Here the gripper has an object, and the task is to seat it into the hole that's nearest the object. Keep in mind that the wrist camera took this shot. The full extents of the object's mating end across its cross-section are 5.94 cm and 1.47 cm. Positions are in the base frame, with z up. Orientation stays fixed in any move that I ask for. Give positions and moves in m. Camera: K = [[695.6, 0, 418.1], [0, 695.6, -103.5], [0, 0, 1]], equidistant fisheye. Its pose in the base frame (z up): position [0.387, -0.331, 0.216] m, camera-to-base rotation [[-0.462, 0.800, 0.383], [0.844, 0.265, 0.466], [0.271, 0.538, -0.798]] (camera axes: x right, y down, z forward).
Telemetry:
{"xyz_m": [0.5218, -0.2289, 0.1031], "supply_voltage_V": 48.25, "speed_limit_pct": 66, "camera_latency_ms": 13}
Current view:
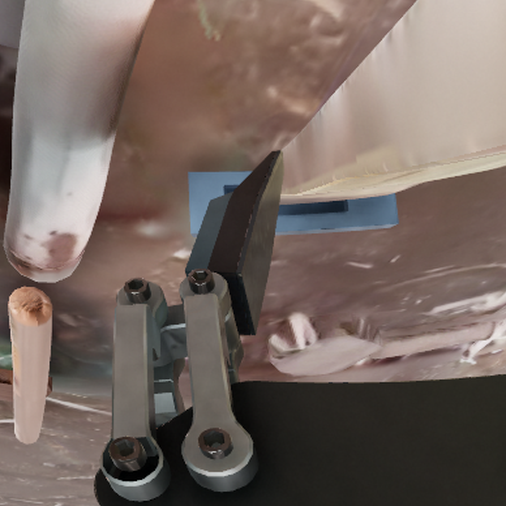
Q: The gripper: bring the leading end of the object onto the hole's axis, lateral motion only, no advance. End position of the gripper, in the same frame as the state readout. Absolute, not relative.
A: [0.5295, -0.2466, 0.1053]
